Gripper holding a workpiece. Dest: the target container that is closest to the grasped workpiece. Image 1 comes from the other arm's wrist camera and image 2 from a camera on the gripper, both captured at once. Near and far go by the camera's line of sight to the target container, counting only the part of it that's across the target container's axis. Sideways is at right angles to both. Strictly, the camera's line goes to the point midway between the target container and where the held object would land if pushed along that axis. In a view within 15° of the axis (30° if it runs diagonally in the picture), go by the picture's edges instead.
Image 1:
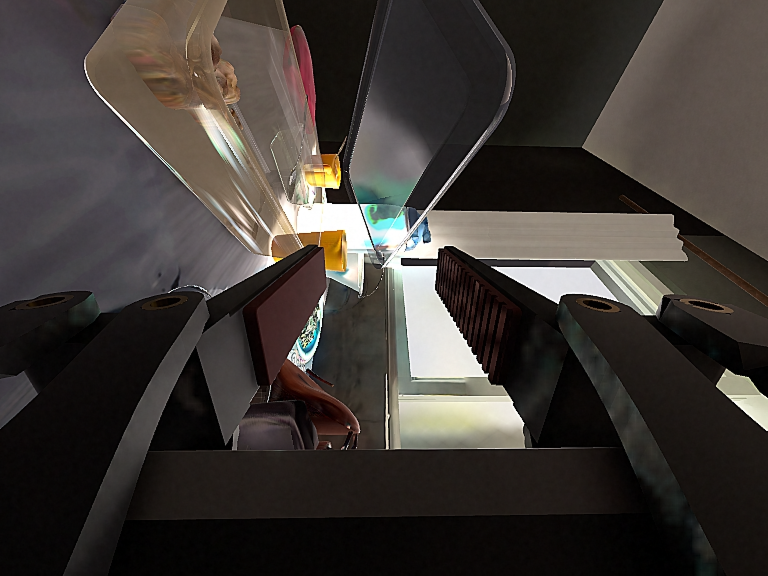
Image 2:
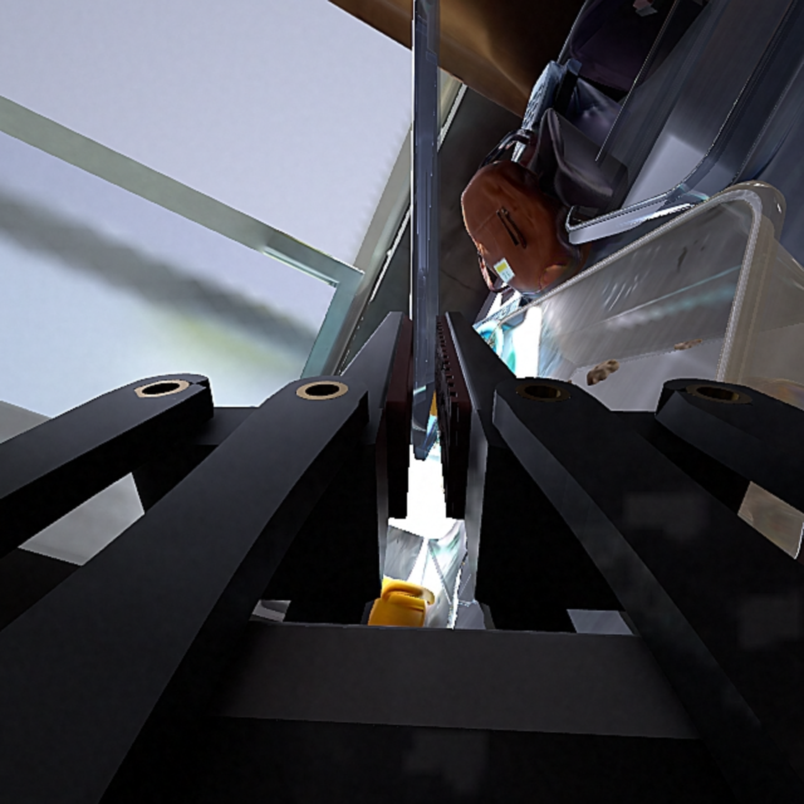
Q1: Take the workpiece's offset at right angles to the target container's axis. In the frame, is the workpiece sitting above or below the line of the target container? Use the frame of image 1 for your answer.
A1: Above
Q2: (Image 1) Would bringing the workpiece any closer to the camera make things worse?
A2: Yes
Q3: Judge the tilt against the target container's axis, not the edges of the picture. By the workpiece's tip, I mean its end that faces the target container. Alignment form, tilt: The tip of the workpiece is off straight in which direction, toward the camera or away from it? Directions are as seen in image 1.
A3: The tip is off straight by 26° toward the camera.
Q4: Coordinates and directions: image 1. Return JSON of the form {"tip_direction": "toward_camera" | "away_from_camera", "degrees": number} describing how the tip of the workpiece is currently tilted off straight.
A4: {"tip_direction": "toward_camera", "degrees": 26}
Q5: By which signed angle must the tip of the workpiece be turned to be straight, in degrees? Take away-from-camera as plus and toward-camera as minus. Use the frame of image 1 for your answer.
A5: +26°
